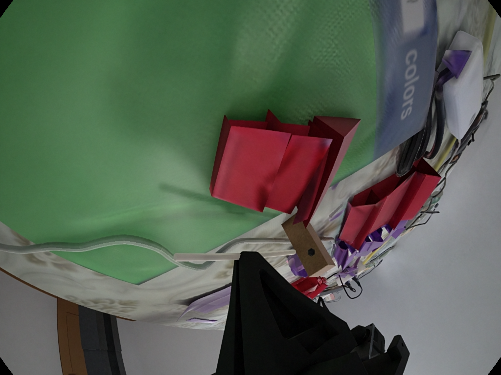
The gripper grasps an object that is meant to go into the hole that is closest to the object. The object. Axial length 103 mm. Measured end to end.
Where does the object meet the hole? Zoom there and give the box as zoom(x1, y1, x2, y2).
zoom(250, 200, 350, 300)
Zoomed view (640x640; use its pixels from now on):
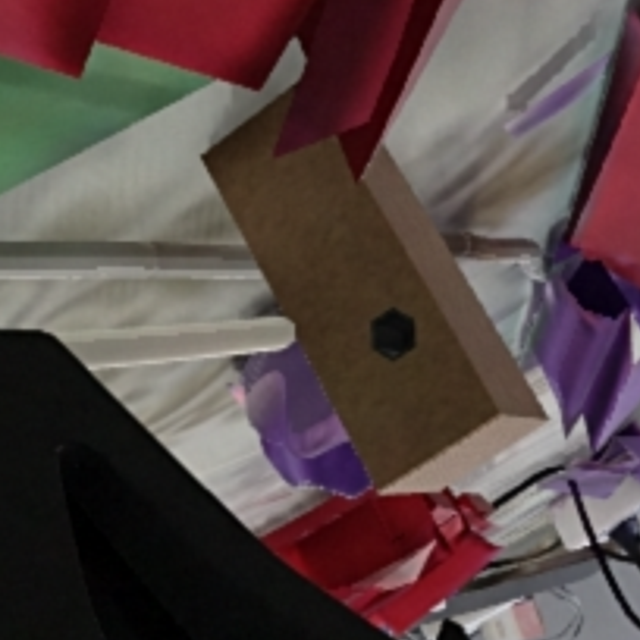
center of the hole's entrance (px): (393,334)
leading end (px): (284,332)
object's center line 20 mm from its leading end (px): (191,341)
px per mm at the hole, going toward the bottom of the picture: 7.4
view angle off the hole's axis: 21 degrees
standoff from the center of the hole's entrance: 14.3 mm
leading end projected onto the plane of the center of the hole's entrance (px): (328,342)

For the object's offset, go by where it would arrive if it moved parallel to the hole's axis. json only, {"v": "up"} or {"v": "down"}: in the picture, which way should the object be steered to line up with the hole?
{"v": "up"}

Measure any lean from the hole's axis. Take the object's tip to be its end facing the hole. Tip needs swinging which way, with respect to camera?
Away from the camera.

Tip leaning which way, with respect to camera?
Toward the camera.

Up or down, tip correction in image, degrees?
Down 10°

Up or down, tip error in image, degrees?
Up 10°

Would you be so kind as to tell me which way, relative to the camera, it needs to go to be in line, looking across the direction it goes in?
Toward the camera
